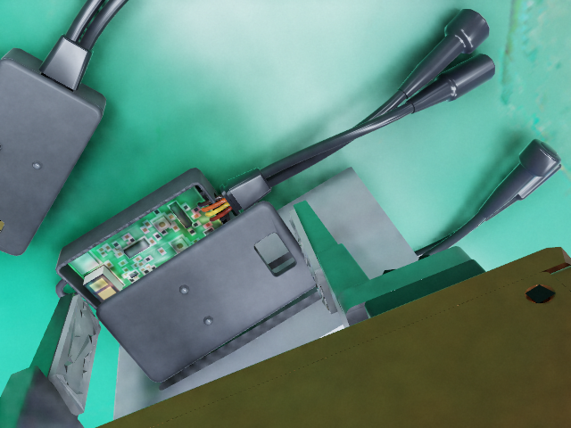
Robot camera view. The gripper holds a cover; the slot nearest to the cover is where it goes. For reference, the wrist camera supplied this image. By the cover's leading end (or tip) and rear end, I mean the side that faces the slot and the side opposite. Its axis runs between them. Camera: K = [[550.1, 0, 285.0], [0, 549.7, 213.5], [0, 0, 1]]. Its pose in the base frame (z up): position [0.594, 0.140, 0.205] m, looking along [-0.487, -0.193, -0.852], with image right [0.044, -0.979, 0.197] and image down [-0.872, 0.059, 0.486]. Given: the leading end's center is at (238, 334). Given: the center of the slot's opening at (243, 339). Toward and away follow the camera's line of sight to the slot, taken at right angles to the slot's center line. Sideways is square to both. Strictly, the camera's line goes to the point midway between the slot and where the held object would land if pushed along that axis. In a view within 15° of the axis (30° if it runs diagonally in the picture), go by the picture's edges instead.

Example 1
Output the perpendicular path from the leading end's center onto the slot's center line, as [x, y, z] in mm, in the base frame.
[0.1, -0.2, 0.5]
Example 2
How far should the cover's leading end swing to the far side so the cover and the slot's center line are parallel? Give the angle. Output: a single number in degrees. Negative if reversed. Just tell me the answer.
13
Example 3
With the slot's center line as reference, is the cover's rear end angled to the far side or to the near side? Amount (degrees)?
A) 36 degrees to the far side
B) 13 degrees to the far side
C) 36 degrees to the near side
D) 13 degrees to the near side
B
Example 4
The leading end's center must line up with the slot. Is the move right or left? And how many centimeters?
0.00 cm
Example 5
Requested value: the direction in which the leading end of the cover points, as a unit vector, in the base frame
[-0.81, -0.53, 0.24]
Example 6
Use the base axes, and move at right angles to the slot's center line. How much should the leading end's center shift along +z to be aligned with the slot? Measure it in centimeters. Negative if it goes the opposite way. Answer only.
0.05
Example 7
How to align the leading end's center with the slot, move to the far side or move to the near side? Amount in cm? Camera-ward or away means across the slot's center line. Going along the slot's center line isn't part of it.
0.05 cm to the near side
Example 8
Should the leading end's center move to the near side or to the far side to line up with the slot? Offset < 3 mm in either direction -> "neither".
neither
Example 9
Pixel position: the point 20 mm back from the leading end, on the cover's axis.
(204, 290)
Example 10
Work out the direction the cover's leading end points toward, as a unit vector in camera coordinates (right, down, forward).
[0.53, 0.79, 0.30]
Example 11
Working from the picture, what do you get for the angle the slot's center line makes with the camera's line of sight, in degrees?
51
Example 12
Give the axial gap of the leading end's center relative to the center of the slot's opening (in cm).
0.27
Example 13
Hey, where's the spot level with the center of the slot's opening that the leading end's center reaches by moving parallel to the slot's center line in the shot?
(243, 339)
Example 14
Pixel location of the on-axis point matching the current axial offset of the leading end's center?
(239, 335)
